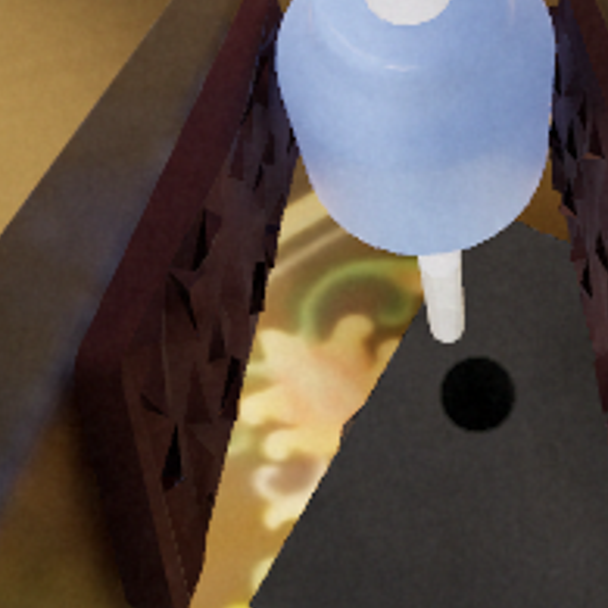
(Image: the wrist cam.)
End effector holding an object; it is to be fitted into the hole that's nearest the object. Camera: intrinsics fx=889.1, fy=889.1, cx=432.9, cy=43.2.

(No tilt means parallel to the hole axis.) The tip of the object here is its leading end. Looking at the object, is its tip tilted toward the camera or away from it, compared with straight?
away
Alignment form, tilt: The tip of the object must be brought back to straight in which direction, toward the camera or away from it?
The tip must be brought back 9° toward the camera.
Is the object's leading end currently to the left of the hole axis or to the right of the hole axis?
left
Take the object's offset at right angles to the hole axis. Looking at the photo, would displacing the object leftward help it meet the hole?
No
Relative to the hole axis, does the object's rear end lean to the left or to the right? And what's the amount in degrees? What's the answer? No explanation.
0°
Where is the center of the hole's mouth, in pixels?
(477, 393)
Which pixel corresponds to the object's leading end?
(447, 325)
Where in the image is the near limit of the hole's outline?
(481, 431)
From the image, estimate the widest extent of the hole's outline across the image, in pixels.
74 px
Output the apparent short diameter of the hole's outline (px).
71 px
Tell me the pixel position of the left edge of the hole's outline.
(441, 397)
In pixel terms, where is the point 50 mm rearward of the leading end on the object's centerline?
(430, 175)
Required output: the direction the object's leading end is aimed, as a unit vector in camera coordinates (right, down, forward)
[0.04, 0.54, 0.84]
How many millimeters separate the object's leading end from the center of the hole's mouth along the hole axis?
27.7 mm
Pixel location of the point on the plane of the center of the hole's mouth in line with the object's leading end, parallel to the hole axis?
(456, 397)
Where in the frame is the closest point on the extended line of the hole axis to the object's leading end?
(471, 320)
